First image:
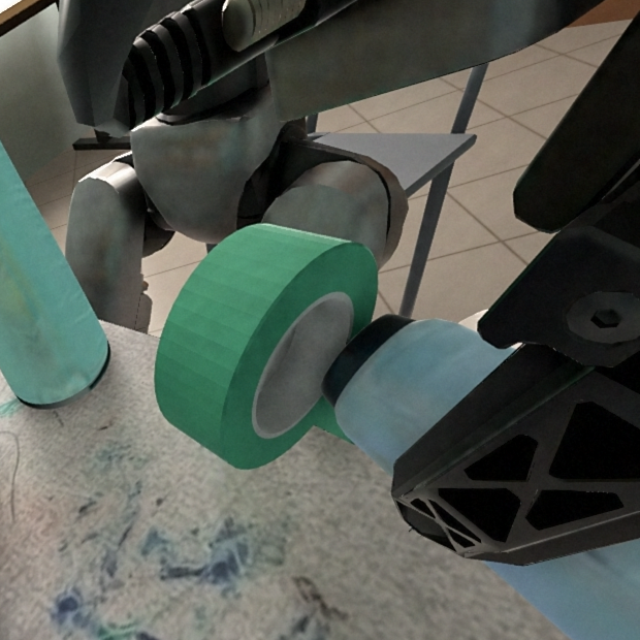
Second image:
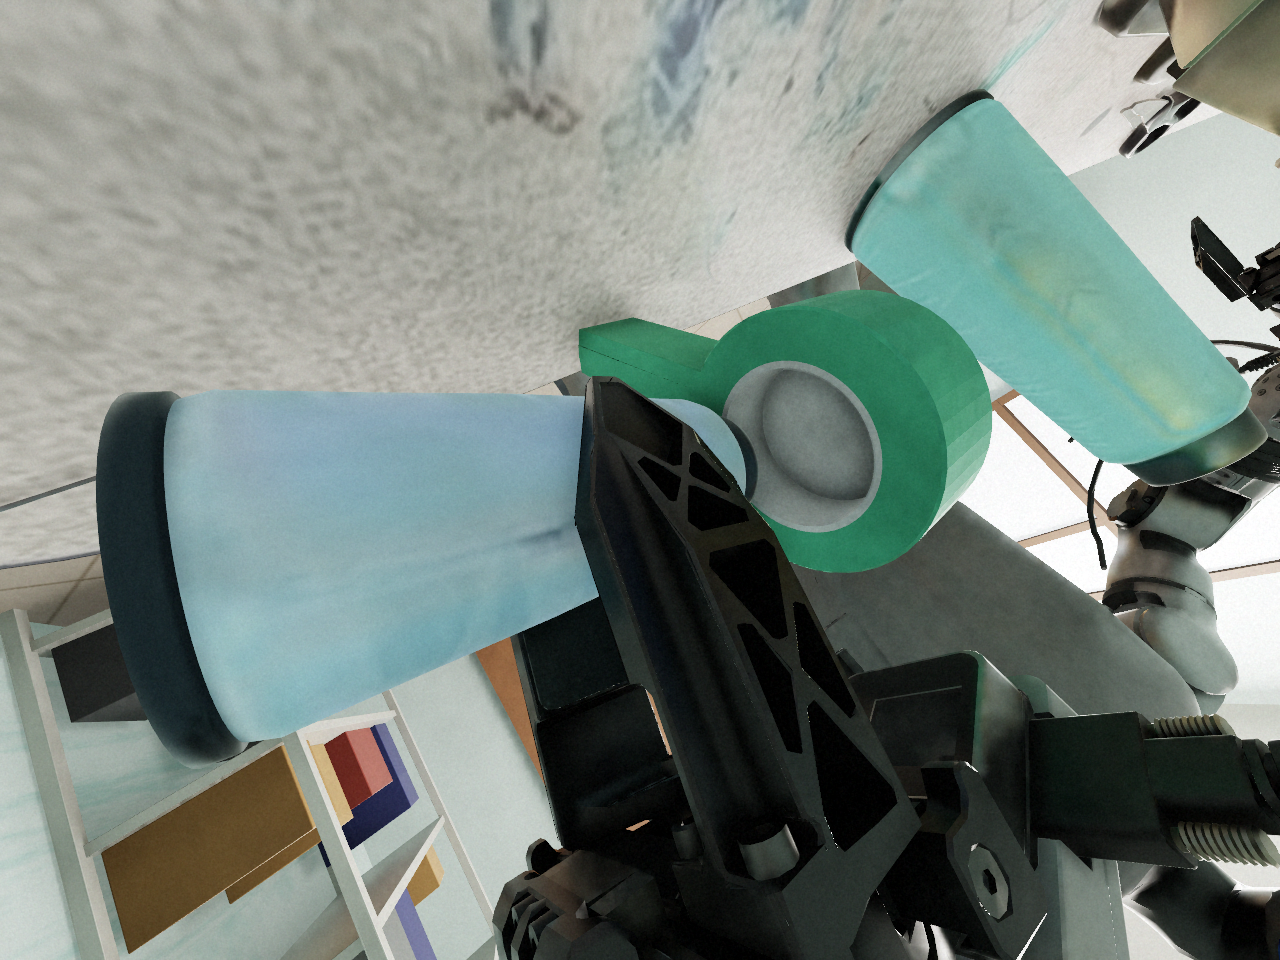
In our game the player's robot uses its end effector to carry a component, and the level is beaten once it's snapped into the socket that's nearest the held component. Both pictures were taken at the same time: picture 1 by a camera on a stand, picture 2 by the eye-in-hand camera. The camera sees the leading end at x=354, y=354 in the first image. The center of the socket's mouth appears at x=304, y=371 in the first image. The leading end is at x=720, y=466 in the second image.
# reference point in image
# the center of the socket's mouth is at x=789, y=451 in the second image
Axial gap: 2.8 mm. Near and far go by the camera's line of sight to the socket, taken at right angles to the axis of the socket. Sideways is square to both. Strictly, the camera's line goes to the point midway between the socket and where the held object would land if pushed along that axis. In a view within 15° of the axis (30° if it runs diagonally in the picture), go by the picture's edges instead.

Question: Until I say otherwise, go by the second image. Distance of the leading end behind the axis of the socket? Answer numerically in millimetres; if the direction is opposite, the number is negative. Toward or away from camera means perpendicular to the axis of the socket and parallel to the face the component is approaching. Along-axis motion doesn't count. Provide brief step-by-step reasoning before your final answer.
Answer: The second image: leading end at x=720, y=466, socket at x=789, y=451
The first image: leading end at x=354, y=354, socket at x=304, y=371
Let g be the gap along the axis, d the offset away from the second image's camera, and s the offset downward in the second image
s ≈ -5.0 mm
In the second image it looks 17.9 mm out along the axis: 0.63 g + 0.77 d + 0.03 s = 17.9
In the first image it looks 10.1 mm out along the axis: 0.92 g + 0.3 d - 0.26 s = 10.1
Solving: g = 2.6 mm, d = 21.3 mm
Answer: 21.3
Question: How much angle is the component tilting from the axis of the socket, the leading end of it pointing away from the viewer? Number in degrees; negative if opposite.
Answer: 4
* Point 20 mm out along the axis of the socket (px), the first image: x=375, y=402
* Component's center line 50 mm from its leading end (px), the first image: x=529, y=470
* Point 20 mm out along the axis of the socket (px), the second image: x=736, y=481
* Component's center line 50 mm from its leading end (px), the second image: x=555, y=500
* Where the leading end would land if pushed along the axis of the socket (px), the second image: x=726, y=463
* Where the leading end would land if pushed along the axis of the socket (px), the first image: x=345, y=351
